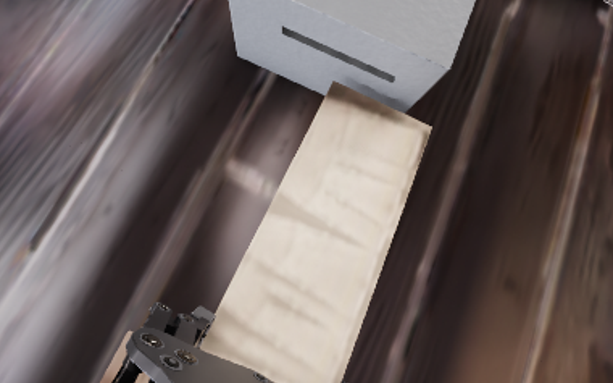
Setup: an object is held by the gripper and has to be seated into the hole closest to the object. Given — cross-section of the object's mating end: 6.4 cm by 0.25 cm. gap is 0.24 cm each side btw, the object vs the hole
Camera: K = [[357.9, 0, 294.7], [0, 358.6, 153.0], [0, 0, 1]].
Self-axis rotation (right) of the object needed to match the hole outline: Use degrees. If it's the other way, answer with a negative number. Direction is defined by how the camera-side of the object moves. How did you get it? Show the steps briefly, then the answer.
Across its leading end, its midline runs from [333, 81] to [431, 127]
Matched to the hole, that would run from [333, 81] to [431, 127]
So it's rolled about 0°
=> 0

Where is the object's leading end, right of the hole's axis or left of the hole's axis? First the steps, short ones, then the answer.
Leading end at [381, 104], hole at [337, 54]
Gap along the axis ≈ 7.1 mm
Pushed straight in, it lands at [386, 94]
Its miss has a component of 60.0 px right
Scale that way ≈ 1.74 px/mm
Offset = 60.0 / 1.74 = 34.5 mm
=> right

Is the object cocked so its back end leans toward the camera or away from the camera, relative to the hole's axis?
toward

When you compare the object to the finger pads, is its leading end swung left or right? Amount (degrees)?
left, 1°

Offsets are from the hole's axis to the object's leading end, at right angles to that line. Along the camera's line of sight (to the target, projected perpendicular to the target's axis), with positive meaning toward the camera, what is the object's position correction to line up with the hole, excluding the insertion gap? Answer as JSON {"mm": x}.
{"mm": 19.2}

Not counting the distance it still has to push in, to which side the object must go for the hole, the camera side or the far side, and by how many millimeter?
To the camera side, 19.2 mm.
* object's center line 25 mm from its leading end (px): [367, 138]
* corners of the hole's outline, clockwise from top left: [282, 25], [397, 77], [392, 83], [281, 33]
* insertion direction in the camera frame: [0.42, -0.87, 0.26]
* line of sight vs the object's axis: 56°
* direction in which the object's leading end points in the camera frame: [0.42, -0.83, 0.36]
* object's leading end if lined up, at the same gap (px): [332, 65]
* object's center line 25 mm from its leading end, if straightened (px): [366, 140]
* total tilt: 6°
